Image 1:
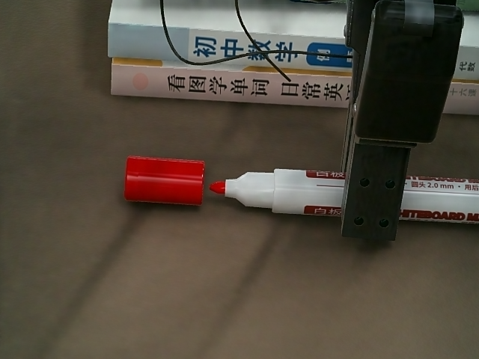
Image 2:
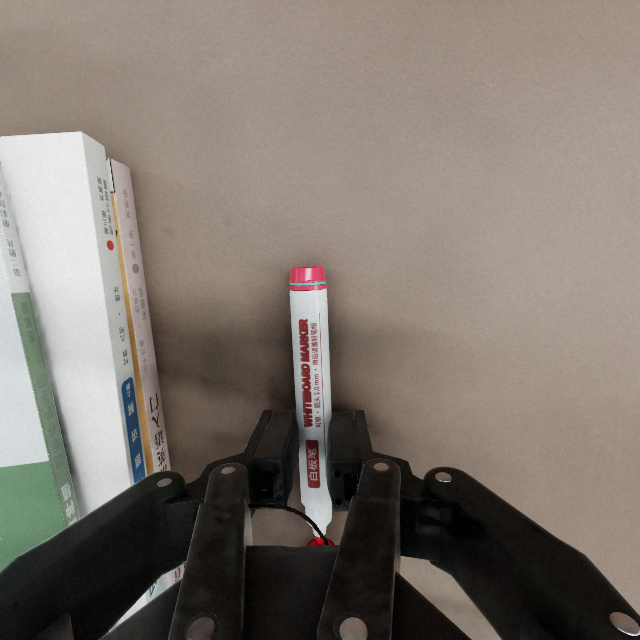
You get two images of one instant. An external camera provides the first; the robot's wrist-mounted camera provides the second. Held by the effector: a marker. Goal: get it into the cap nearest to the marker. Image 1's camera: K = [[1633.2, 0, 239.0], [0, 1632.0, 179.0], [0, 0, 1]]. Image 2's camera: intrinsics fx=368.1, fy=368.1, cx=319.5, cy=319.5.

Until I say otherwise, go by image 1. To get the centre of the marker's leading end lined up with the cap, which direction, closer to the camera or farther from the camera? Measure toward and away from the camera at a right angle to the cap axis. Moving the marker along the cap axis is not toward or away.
closer
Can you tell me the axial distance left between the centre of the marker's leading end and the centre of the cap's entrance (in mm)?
2.4 mm
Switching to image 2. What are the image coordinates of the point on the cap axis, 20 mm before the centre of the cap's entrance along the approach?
x=318, y=513
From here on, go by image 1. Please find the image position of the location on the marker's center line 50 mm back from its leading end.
x=342, y=194
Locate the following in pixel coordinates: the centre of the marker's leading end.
x=209, y=187
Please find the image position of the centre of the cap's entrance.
x=203, y=183
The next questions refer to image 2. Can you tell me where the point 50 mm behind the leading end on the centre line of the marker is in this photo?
x=315, y=450
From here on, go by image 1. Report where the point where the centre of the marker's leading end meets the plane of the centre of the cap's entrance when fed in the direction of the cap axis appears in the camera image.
x=202, y=186
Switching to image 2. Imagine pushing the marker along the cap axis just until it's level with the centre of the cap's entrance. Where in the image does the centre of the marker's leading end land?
x=320, y=547
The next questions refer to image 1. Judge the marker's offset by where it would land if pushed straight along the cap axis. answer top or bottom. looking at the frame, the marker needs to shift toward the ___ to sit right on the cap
top
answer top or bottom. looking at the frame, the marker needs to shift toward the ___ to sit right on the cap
top
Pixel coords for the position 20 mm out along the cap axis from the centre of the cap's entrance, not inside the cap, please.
x=256, y=186
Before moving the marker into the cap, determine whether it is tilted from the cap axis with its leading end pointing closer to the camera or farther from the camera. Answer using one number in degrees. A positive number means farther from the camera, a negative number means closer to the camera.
1
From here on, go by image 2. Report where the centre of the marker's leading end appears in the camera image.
x=320, y=542
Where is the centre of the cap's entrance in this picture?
x=320, y=549
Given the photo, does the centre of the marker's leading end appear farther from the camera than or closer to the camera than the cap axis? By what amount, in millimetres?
farther, 1.6 mm
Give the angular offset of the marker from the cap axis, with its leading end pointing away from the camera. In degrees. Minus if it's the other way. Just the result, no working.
1
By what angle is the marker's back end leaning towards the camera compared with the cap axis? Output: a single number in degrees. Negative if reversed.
1
